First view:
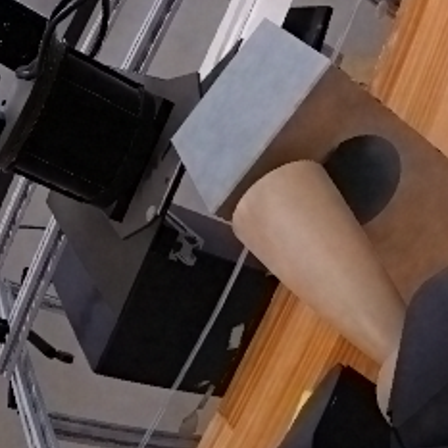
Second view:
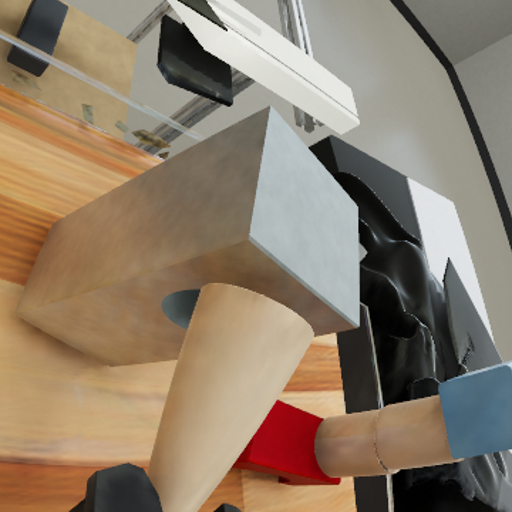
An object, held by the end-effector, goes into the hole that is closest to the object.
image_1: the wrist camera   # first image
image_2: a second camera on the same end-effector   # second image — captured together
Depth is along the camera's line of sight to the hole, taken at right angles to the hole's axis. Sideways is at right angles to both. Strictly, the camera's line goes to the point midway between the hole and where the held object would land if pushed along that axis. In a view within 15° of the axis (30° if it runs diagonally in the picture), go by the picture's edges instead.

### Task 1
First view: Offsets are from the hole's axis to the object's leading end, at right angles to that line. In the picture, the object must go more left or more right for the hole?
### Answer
More right
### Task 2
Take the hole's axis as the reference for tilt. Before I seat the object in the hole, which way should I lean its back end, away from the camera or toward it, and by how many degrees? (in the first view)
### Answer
Toward the camera, by 17 degrees.
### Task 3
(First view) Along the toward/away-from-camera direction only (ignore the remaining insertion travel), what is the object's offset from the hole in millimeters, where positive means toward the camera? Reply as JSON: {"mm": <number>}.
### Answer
{"mm": 19}
